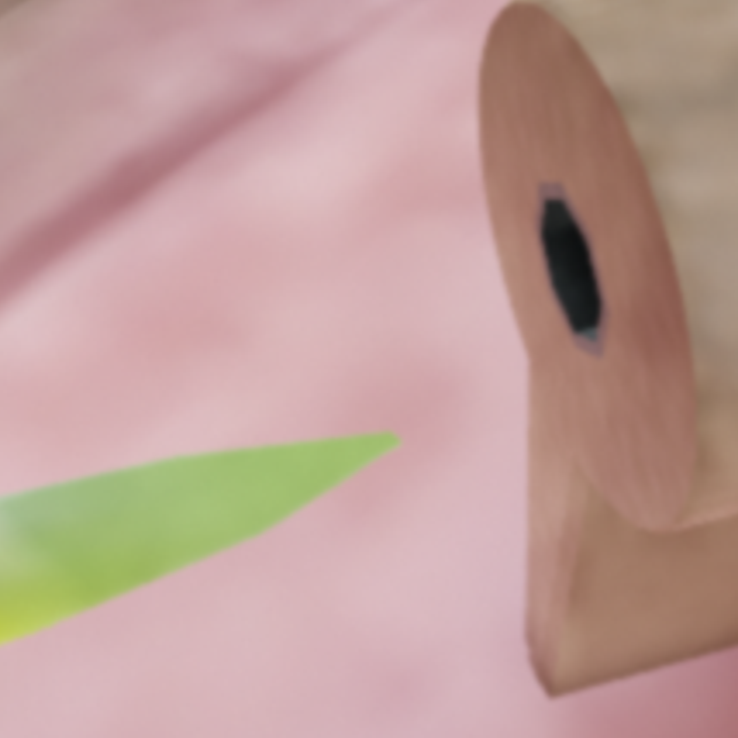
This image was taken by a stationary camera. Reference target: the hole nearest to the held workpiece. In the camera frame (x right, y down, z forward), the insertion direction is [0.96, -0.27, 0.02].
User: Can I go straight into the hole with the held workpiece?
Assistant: Not yet. Move the held workpiece 9 mm up in the image and 2 mm farther from the camera. Then slide it straight in.
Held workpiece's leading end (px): (400,437)
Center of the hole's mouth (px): (570,269)
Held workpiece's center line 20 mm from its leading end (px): (154,515)
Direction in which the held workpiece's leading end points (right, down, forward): [0.95, -0.30, 0.01]
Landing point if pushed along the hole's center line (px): (609,379)
